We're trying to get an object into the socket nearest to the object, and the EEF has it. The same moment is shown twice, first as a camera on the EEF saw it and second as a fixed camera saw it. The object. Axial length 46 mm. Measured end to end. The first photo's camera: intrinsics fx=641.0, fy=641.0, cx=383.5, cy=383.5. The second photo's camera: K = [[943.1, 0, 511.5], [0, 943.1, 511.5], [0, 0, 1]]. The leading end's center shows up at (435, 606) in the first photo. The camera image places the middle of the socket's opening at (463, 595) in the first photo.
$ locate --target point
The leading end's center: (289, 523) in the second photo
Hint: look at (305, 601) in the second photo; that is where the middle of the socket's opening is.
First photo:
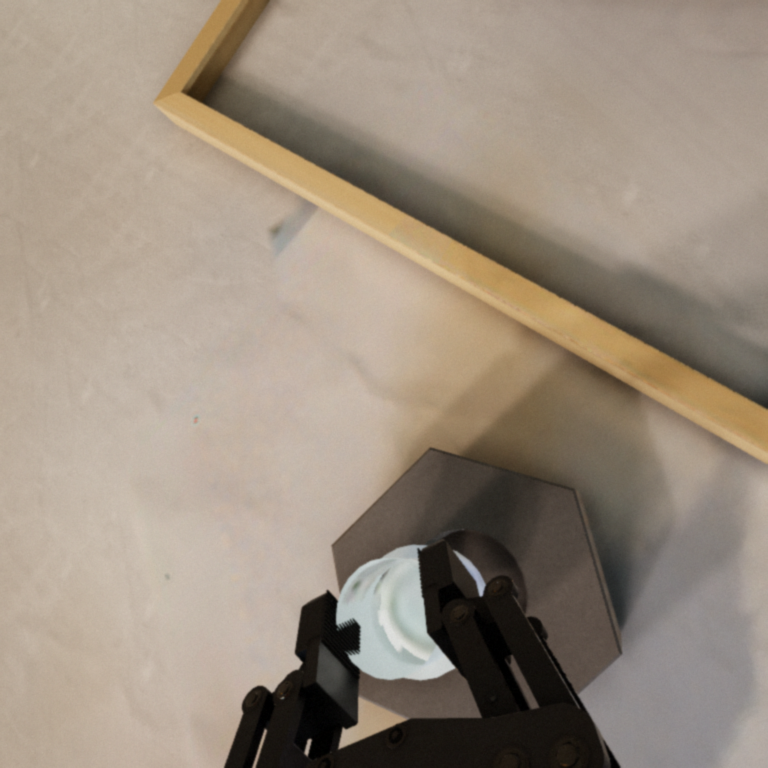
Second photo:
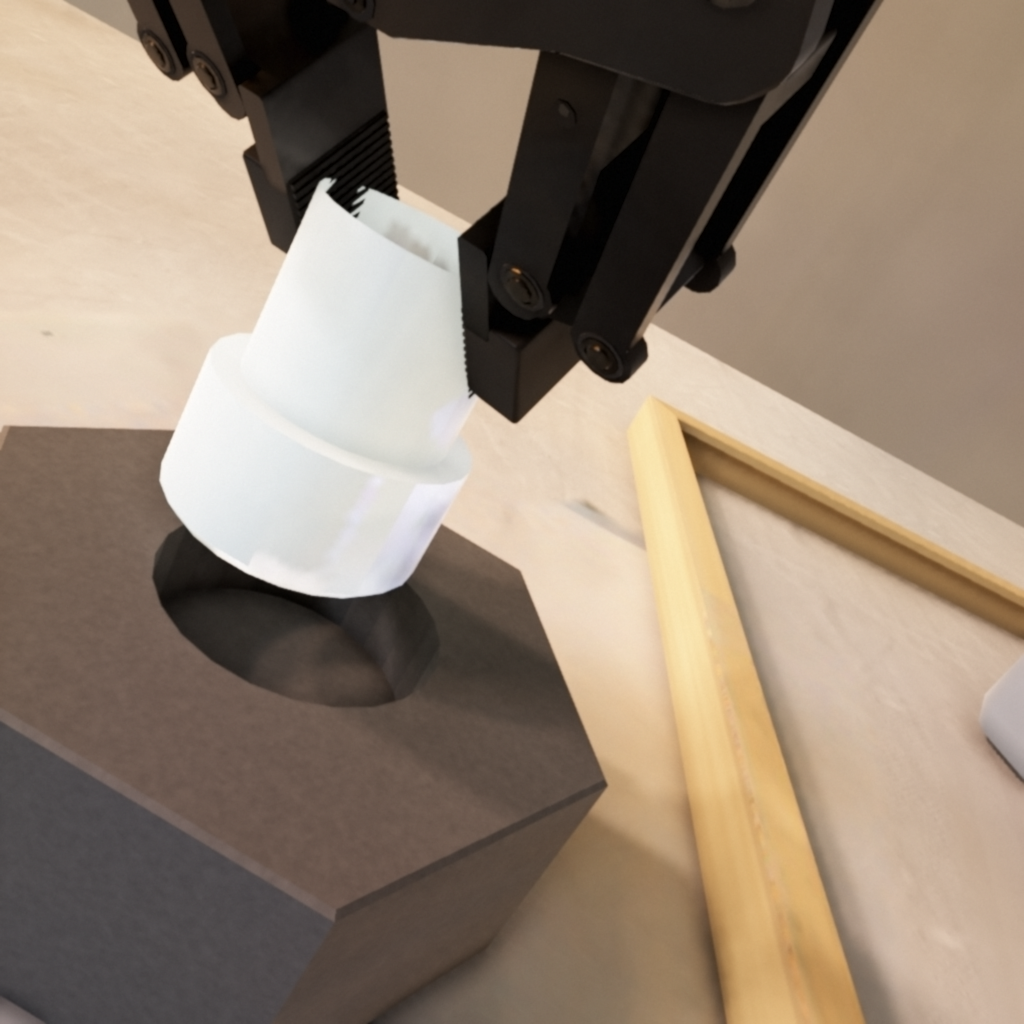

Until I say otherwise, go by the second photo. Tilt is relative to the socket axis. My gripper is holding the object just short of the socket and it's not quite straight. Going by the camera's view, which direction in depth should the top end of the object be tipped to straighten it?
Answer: Toward the camera

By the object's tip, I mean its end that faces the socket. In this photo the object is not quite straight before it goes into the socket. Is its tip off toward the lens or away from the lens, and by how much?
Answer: Toward the lens, 2°

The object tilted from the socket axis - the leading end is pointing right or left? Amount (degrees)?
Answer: left, 1°
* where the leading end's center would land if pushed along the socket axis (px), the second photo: (269, 566)
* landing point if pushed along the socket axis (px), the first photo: (441, 603)

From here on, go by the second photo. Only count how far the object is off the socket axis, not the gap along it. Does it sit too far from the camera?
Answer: Yes.
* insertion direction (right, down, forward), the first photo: [0.33, 0.20, 0.92]

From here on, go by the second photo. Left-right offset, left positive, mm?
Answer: 6.8 mm

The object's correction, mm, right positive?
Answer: 6.8 mm
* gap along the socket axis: 8.2 mm
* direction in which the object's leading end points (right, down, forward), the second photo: [-0.47, 0.80, 0.37]

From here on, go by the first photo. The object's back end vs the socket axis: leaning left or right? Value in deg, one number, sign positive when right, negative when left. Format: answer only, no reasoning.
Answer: -1

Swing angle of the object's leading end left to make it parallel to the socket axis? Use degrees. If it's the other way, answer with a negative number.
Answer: 1

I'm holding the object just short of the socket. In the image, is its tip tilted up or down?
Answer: Down

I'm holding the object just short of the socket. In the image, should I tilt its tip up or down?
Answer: Up
